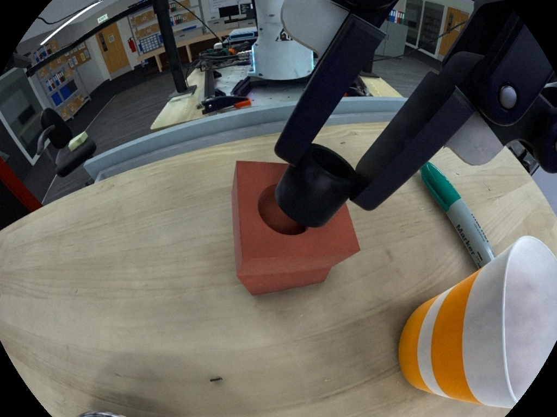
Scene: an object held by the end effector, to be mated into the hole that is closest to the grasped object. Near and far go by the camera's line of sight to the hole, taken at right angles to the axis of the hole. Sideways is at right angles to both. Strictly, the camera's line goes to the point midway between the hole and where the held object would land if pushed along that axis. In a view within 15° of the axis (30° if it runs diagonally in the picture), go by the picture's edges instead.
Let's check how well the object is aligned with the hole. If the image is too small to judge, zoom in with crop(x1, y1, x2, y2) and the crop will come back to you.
crop(210, 120, 380, 290)
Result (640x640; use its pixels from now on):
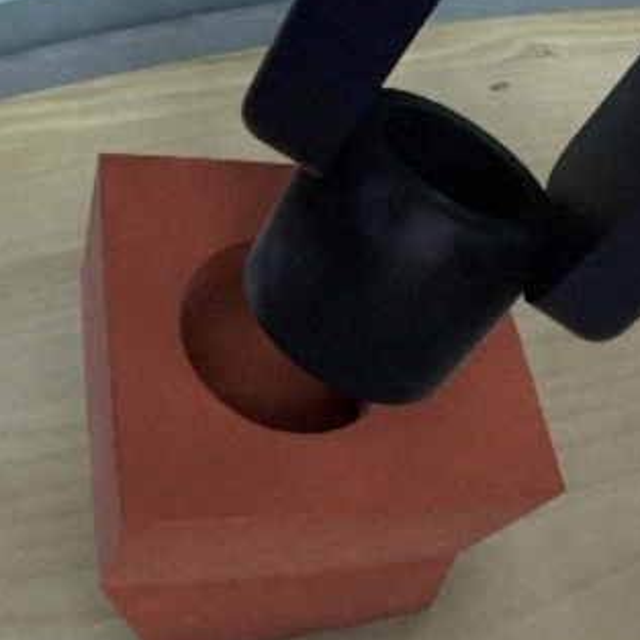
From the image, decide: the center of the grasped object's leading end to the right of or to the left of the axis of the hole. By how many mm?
Right, 3.9 mm
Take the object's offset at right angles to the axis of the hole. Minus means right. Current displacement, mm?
-3.9 mm
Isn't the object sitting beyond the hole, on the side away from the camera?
No
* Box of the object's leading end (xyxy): [243, 230, 451, 404]
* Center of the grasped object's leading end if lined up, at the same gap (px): (336, 253)
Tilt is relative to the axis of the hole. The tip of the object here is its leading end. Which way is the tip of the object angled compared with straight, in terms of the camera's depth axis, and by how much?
Toward the camera, 16°
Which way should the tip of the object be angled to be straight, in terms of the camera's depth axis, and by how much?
Away from the camera, 16°
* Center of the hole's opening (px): (291, 329)
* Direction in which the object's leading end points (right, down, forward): [-0.40, 0.65, 0.65]
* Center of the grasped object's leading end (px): (352, 310)
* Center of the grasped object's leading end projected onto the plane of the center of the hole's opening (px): (303, 381)
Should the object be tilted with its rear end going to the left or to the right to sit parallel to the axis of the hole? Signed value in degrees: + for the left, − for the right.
1
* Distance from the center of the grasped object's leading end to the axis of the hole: 6.0 mm
